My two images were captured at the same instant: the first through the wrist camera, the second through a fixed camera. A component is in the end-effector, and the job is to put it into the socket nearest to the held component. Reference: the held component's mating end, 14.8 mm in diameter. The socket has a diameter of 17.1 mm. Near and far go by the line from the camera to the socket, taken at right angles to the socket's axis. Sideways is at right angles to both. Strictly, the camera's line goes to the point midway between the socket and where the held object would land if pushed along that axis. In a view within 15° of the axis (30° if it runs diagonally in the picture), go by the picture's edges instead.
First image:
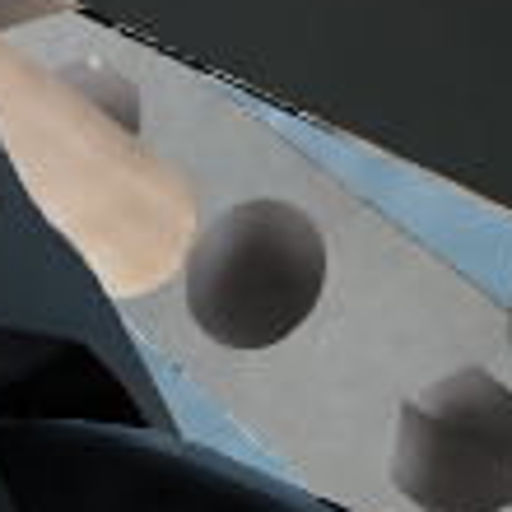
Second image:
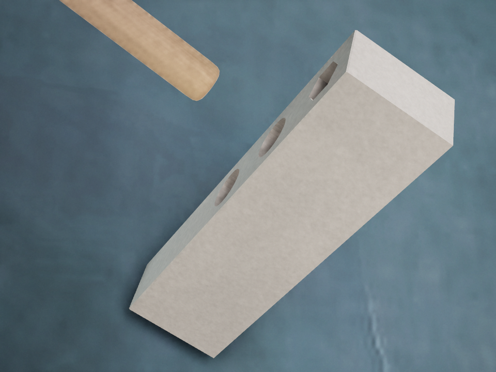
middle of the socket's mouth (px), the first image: (254, 272)
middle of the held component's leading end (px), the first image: (136, 231)
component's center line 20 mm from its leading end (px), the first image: (40, 167)
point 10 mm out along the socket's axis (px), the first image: (211, 243)
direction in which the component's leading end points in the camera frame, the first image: [0.48, 0.44, 0.76]
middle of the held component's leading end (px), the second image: (209, 86)
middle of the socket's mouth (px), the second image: (271, 137)
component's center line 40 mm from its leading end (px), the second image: (115, 15)
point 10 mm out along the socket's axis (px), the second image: (249, 122)
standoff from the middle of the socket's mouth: 29.7 mm
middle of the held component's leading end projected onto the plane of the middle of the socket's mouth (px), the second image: (278, 132)
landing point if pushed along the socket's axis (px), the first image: (272, 320)
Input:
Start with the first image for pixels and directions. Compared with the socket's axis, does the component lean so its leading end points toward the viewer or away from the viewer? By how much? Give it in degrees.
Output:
away, 3.9 degrees
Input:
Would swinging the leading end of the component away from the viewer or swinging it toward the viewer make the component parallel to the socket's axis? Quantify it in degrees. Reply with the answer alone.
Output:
toward, 3.9 degrees
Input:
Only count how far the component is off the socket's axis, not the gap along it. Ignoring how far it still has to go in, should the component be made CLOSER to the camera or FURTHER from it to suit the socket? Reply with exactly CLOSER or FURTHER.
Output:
FURTHER
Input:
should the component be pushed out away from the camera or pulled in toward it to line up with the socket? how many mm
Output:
pushed out away from the camera, 5.2 mm
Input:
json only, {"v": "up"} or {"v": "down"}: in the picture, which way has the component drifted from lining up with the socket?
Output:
{"v": "down"}
